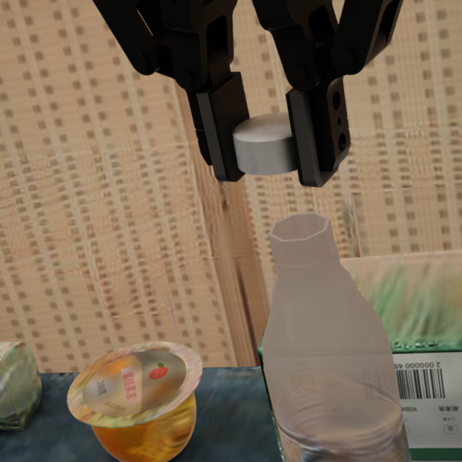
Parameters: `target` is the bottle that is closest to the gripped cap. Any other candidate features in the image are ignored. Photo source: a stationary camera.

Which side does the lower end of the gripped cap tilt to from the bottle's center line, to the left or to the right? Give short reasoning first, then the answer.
Lower end at [277, 159]
10 mm back along its center line: [273, 134]
If it were straight, that would be at [272, 135]
The difference has a component of 1.4 px to the right
At about 2.69 px/mm, that's 1.4 / 2.69 = 0.5 mm
Its tail end leans asin(0.5 / 10) = 3° that way, so its lower end points to the left
=> left
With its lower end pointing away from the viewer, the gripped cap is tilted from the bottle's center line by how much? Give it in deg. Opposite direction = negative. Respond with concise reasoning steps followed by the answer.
If it were straight, the gripped cap would be seen about 68° from end-on
It's seen about 69° from end-on
Its tail end leans 69 - 68 = 1° away from the viewer, so its lower end points toward the viewer
=> -1
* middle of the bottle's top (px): [299, 226]
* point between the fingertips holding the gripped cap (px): [275, 158]
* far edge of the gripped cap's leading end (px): [274, 146]
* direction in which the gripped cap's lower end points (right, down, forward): [0.16, 0.90, 0.41]
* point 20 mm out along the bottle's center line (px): [289, 180]
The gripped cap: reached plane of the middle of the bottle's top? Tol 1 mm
no
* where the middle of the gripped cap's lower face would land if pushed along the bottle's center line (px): [292, 228]
